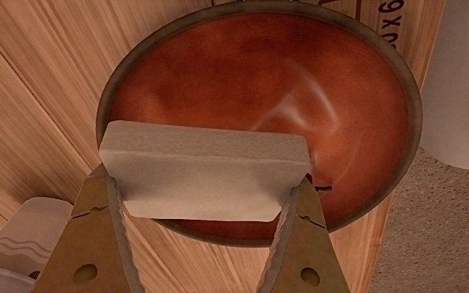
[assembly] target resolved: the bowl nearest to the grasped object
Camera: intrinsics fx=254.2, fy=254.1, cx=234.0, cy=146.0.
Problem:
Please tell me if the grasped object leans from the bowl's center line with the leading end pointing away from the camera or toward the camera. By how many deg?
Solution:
toward, 16°
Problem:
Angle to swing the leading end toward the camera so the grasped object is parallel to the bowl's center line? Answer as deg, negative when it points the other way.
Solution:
-16
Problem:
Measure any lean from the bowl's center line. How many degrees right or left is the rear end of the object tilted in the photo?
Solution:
2° right.
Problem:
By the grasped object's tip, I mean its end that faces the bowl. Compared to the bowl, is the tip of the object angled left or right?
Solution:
Left.
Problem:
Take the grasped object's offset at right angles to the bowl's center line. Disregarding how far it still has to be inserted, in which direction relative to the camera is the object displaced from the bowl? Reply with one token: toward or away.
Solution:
toward
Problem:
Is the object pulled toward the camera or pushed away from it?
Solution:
pulled
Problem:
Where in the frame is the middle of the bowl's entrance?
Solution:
x=254, y=169
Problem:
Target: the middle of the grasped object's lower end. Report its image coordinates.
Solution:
x=208, y=167
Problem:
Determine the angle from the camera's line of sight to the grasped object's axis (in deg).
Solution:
59°
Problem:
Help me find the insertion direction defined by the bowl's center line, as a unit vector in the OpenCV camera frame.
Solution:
[0.02, -0.63, 0.78]
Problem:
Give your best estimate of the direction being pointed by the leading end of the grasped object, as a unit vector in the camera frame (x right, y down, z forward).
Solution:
[-0.02, -0.82, 0.58]
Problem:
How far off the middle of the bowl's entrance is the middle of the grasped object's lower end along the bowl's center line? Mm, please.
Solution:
16 mm
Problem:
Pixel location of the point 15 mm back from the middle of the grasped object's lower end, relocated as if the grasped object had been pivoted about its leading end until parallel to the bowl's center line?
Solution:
x=205, y=186
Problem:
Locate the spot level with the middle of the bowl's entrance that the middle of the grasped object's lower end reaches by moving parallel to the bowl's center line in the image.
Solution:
x=211, y=150
